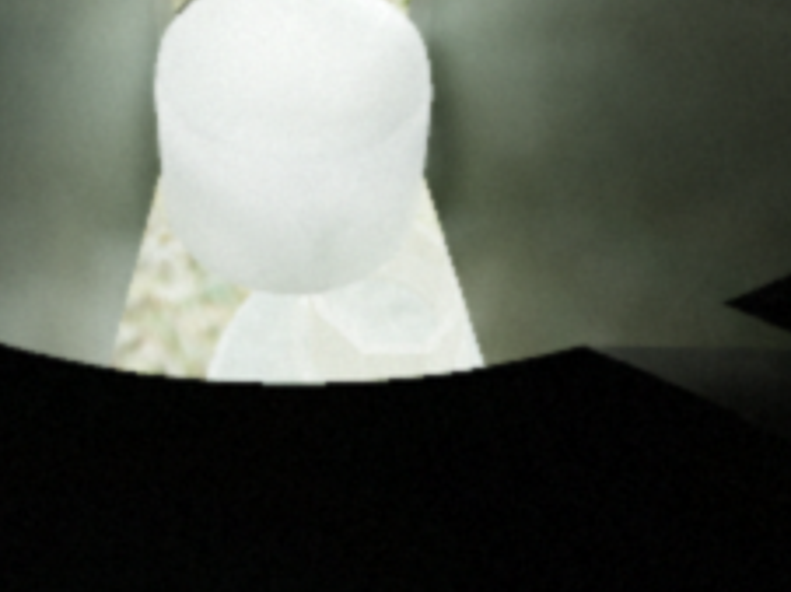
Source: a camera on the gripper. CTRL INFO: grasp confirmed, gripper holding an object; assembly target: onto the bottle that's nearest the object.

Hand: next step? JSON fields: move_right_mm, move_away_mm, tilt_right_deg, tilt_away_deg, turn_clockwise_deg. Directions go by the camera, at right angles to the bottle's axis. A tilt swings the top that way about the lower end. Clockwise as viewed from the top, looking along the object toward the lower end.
{"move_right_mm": 13.0, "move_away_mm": 12.2, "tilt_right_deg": 0, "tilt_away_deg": -4, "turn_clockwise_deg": 0}
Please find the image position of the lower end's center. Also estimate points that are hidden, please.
(290, 179)
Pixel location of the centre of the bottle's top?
(386, 277)
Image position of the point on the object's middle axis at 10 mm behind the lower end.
(291, 115)
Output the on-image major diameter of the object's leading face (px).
259
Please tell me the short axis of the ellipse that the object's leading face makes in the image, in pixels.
209
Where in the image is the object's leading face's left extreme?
(165, 164)
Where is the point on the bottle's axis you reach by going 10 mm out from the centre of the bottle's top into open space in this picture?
(391, 238)
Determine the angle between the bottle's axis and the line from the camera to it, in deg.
31
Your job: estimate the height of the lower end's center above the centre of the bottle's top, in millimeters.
37.4
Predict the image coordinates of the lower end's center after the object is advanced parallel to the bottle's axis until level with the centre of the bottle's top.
(288, 347)
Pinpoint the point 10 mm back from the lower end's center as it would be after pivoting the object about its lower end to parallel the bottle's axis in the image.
(291, 121)
